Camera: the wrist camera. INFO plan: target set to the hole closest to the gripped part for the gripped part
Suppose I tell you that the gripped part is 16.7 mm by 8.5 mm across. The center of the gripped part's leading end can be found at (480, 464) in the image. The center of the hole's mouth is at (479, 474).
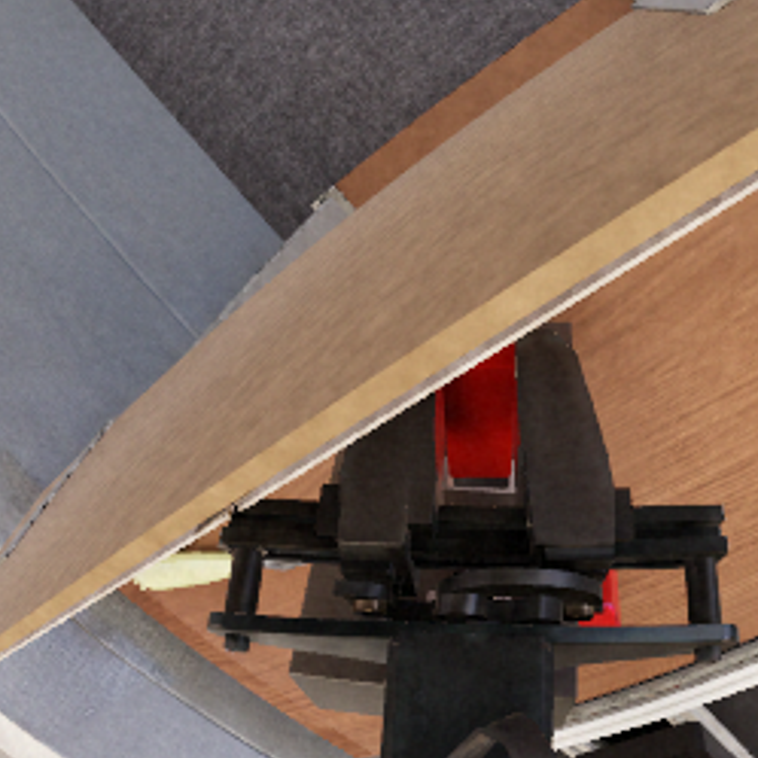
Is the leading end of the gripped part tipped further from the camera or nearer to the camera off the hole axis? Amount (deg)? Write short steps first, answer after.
If it were straight, the gripped part would be seen about 34° from end-on
It's seen about 29° from end-on
Its back end leans 34 - 29 = 5° nearer to the camera, so its leading end points further from the camera
So: further, 5°

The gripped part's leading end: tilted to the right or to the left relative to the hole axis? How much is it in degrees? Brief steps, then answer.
Leading end at (480, 464)
30 mm back along its center line: (478, 401)
If it were straight, that would be at (479, 392)
The difference has a component of 1.2 px to the left
At about 4.26 px/mm, that's 1.2 / 4.26 = 0.3 mm
Its back end leans asin(0.3 / 30) = 1° that way, so its leading end points to the right
So: right, 1°

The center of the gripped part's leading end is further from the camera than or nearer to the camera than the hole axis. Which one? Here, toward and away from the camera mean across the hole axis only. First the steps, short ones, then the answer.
Leading end at (480, 464), hole at (479, 474)
Gap along the axis ≈ 11.0 mm
Pushed straight in, it lands at (480, 486)
Its miss has a component of 12.3 px nearer to the camera
Scale that way ≈ 2.93 px/mm
Offset = 12.3 / 2.93 = 4.2 mm
So: nearer
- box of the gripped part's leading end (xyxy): [448, 451, 511, 478]
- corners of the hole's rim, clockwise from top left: (450, 459), (510, 462), (509, 489), (447, 486)
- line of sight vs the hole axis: 33°
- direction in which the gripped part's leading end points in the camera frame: [0.05, 0.60, 0.80]
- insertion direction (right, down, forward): [0.04, 0.66, 0.75]
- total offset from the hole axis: 4.2 mm
